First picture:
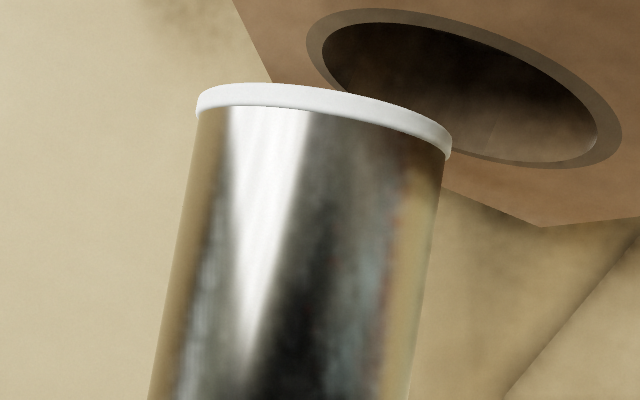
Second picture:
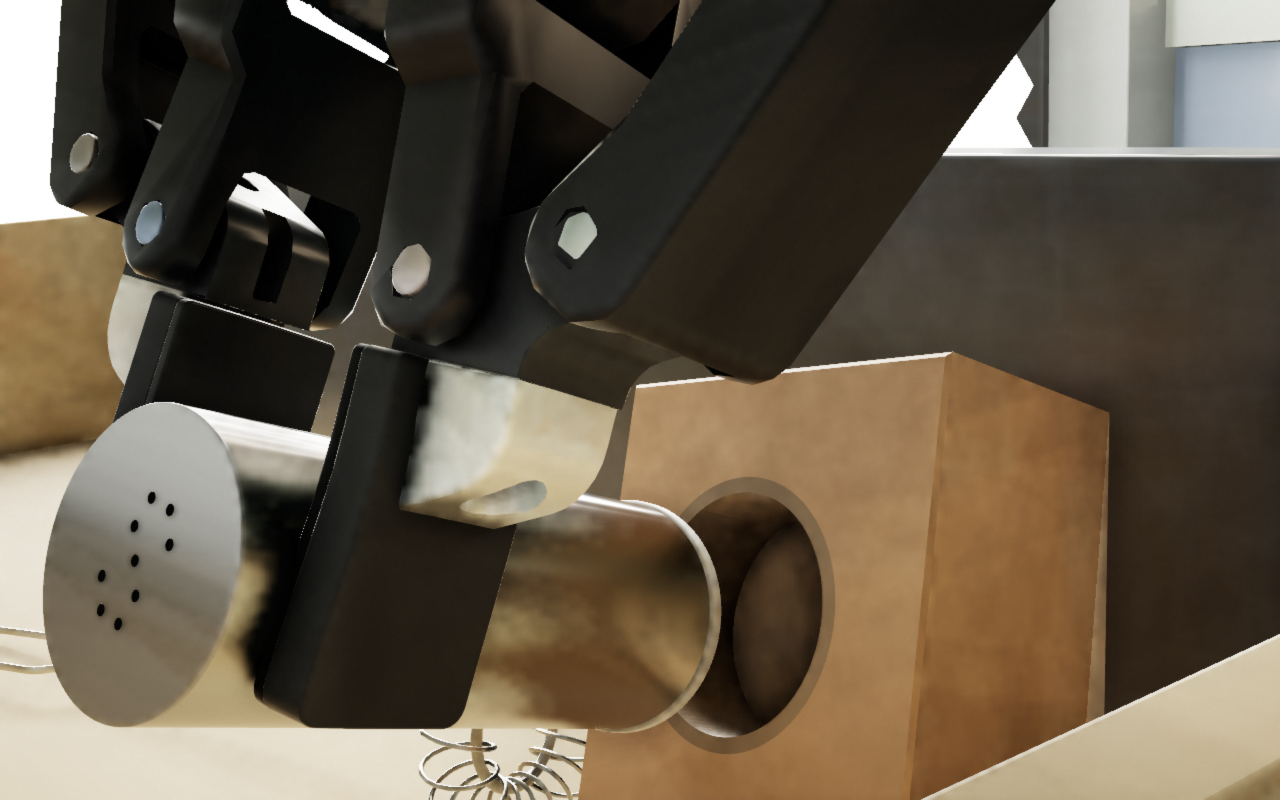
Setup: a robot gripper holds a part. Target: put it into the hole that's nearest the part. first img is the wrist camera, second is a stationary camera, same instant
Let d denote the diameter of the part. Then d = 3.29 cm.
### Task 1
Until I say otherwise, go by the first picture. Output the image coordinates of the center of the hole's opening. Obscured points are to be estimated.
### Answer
(446, 104)

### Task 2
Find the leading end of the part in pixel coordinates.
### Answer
(324, 125)

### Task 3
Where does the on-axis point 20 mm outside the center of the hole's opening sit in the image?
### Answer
(383, 250)

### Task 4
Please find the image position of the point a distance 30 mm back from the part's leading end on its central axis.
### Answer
(286, 352)

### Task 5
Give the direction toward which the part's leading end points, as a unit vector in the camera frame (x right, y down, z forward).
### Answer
[0.16, -0.98, 0.06]

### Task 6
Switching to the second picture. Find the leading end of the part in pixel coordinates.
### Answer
(625, 615)

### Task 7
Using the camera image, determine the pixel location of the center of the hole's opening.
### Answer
(731, 612)

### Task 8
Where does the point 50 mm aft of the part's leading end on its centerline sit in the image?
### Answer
(364, 583)

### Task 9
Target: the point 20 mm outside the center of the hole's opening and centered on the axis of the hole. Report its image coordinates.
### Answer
(620, 592)

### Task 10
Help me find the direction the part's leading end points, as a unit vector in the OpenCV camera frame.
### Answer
[0.59, 0.20, 0.78]

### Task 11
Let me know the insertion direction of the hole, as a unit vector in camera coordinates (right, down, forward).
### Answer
[0.76, 0.22, 0.61]

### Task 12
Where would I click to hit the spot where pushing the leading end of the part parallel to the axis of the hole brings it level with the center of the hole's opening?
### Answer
(666, 622)

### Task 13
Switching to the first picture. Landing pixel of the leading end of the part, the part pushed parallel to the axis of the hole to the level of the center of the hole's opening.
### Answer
(348, 72)

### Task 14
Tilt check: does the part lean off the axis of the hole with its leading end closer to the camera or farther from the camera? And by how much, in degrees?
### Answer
closer, 1 degree

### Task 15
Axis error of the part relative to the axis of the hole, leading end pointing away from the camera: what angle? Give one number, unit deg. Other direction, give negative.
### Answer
-1

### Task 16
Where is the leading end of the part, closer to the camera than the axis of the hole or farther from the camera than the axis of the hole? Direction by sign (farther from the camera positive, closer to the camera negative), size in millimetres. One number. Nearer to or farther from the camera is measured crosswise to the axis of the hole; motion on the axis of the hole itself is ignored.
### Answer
3.0

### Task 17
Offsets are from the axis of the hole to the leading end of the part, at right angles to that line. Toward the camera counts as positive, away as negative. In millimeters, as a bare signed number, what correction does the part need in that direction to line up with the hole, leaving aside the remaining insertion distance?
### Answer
3.0

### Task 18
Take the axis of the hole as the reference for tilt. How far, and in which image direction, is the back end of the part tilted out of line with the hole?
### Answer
14° to the right

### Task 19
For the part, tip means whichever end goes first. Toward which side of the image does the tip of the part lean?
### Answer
Left
